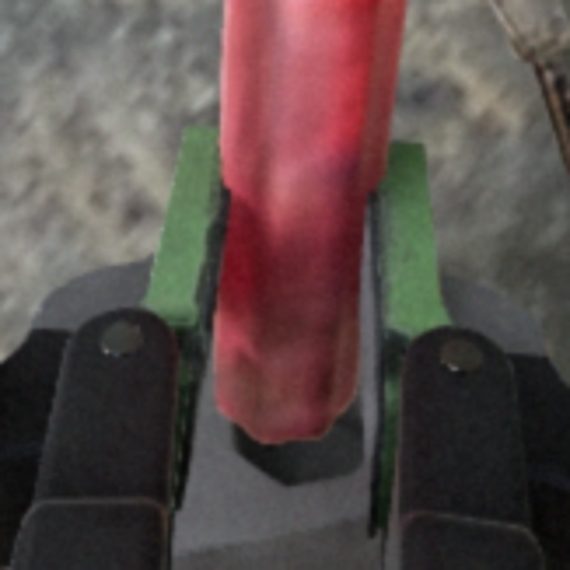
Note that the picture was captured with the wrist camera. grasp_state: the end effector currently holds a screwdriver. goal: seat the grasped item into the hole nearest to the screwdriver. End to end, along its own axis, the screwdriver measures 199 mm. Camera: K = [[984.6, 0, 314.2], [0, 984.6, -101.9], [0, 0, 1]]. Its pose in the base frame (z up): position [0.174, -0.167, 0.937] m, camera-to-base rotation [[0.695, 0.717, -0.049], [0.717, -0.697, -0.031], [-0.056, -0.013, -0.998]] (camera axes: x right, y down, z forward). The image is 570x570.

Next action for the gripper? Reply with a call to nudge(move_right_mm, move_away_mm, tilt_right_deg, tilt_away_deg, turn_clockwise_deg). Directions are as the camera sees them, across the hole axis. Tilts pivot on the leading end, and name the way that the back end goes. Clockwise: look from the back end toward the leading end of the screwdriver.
nudge(3.6, 9.6, -8, -2, 0)
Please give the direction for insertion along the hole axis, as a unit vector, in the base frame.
[0.66, -0.56, -0.50]
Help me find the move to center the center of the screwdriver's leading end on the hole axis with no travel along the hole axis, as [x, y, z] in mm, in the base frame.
[-2.6, 4.8, -8.7]
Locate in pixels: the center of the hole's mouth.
(307, 404)
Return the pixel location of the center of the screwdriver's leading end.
(283, 385)
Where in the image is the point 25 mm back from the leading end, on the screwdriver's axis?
(291, 273)
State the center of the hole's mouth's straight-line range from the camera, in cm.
20.1 cm
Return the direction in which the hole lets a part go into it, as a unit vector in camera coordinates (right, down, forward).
[0.08, 0.87, 0.49]
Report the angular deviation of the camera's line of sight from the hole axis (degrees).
34
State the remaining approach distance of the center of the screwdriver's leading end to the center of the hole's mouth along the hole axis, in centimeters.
2.0 cm
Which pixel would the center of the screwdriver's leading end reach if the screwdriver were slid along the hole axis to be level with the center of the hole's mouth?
(295, 459)
